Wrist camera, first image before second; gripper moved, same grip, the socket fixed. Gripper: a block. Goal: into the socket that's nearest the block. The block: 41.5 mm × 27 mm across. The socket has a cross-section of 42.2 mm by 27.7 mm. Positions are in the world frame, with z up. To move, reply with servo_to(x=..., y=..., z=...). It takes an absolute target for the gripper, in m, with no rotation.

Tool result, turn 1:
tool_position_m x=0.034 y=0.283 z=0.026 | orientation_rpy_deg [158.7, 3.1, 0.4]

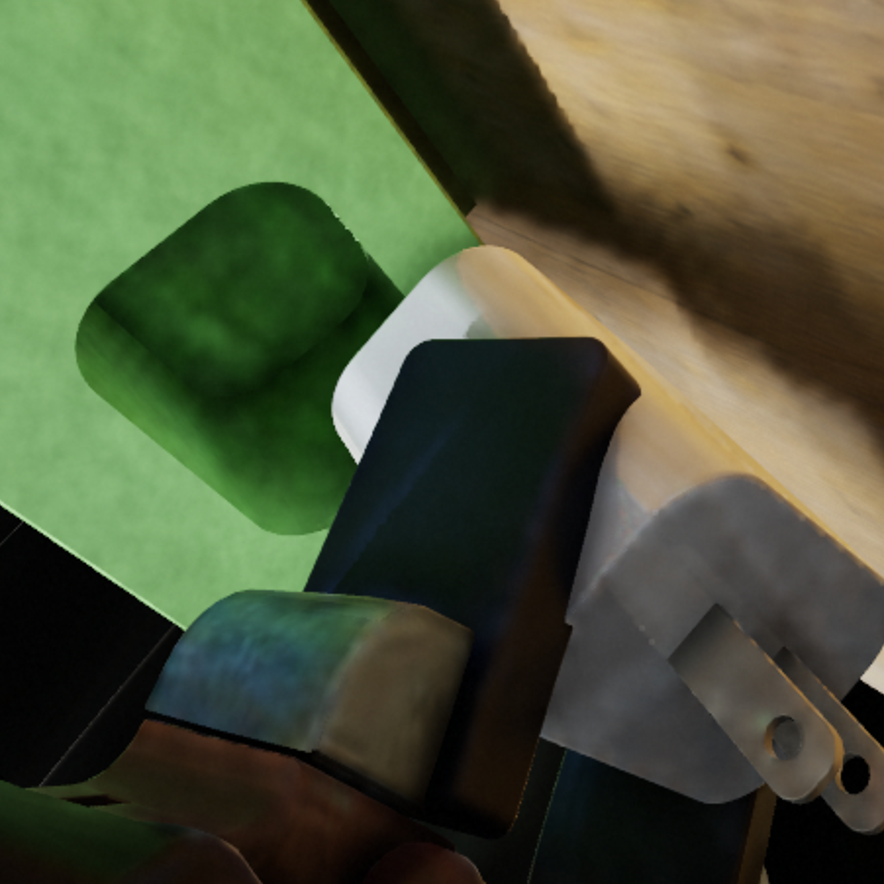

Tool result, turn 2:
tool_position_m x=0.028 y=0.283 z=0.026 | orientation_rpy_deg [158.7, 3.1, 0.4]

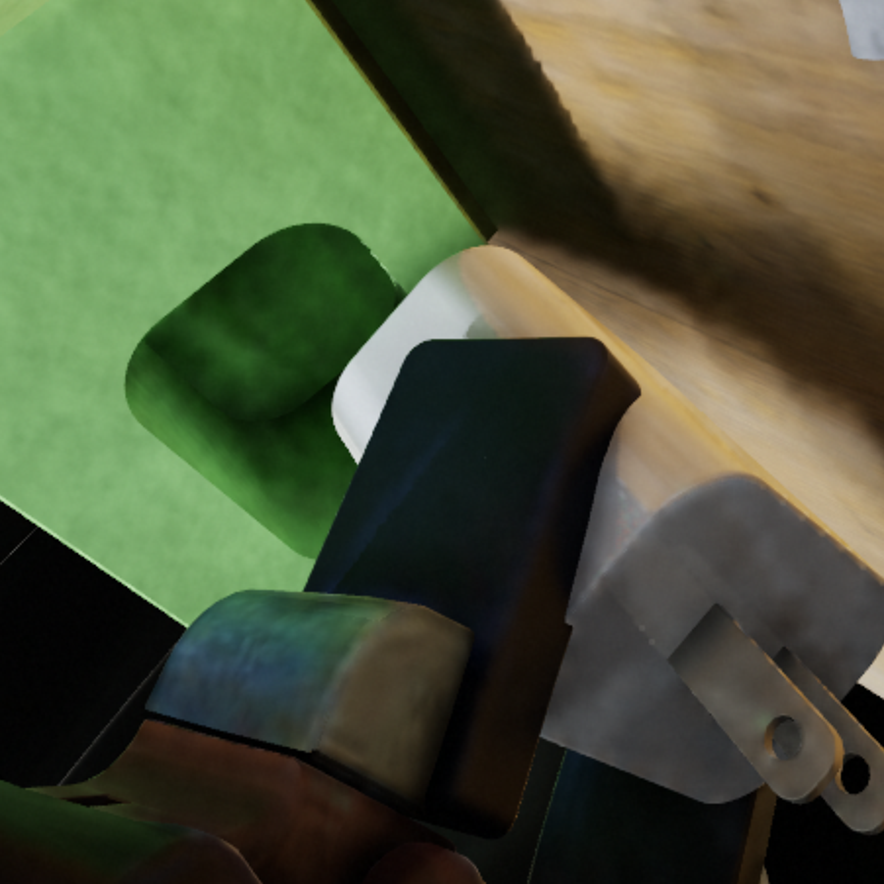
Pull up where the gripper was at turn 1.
x=0.034 y=0.283 z=0.026

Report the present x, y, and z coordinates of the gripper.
x=0.028 y=0.283 z=0.026

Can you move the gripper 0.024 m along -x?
servo_to(x=0.004, y=0.283, z=0.026)
